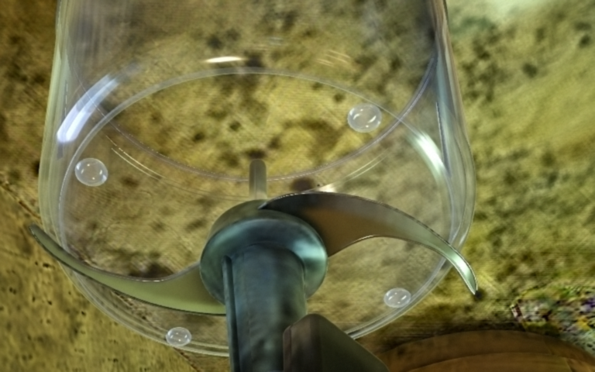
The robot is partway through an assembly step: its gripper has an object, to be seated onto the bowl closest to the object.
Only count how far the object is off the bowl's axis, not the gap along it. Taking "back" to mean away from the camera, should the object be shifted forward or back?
back
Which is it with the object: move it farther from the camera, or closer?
Move it farther from the camera, 6.3 mm.
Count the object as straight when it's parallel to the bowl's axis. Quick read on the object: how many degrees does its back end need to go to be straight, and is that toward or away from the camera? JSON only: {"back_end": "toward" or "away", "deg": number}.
{"back_end": "away", "deg": 10}
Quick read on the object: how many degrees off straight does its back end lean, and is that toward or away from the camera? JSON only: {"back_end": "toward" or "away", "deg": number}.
{"back_end": "toward", "deg": 10}
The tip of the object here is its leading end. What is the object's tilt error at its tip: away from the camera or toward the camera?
The tip is off by 10° away from the camera.
